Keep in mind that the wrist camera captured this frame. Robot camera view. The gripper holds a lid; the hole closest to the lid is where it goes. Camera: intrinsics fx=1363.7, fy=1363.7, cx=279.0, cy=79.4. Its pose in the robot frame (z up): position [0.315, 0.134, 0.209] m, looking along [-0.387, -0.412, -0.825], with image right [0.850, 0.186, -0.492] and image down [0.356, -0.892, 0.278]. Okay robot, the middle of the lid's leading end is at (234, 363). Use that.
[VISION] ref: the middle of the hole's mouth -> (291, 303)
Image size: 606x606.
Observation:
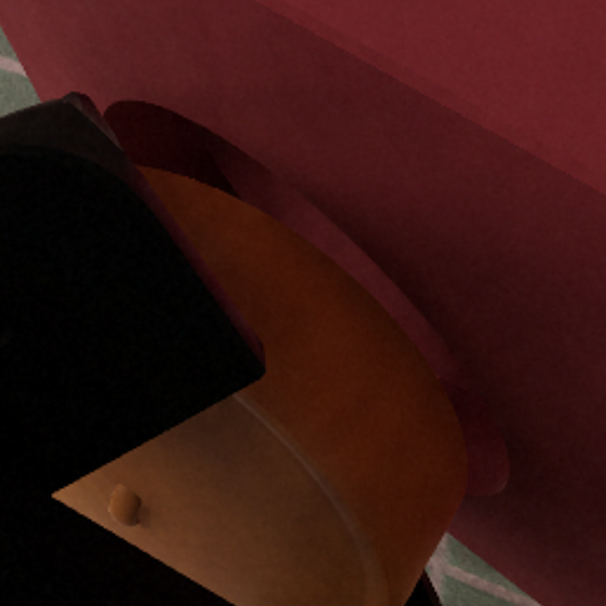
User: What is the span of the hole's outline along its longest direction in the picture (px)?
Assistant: 547
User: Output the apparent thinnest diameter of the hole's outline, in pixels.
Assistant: 147
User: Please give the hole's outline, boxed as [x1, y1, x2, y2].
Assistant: [101, 100, 507, 494]
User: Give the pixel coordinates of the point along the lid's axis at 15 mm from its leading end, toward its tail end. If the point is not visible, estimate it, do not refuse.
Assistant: (162, 458)
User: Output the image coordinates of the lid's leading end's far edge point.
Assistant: (165, 445)
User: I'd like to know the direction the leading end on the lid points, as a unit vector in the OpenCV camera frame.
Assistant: [0.52, -0.59, 0.62]
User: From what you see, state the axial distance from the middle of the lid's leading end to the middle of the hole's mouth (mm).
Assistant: 11
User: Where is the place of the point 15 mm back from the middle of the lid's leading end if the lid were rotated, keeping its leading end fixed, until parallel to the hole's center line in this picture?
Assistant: (146, 457)
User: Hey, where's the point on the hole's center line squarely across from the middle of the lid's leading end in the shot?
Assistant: (231, 367)
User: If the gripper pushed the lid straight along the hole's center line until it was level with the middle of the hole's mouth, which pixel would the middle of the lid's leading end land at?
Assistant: (295, 298)
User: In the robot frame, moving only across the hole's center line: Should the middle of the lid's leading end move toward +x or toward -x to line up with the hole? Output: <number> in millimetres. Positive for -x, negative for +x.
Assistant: 1
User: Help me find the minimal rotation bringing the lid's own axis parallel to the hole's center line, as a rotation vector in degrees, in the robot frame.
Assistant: [12, -11, -4]
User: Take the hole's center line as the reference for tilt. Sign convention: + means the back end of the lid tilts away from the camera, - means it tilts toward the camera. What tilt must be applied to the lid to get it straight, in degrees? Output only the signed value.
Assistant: +16
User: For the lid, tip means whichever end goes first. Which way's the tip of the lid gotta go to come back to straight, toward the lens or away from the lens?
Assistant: Toward
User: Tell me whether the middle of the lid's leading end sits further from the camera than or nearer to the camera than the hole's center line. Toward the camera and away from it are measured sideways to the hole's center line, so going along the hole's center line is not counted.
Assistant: nearer
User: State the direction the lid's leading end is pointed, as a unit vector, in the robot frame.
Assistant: [-0.01, 0.37, -0.93]
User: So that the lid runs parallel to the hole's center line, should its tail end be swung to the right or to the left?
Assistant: left
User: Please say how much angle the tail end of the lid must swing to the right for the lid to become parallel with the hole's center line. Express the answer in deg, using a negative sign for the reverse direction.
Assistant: -6
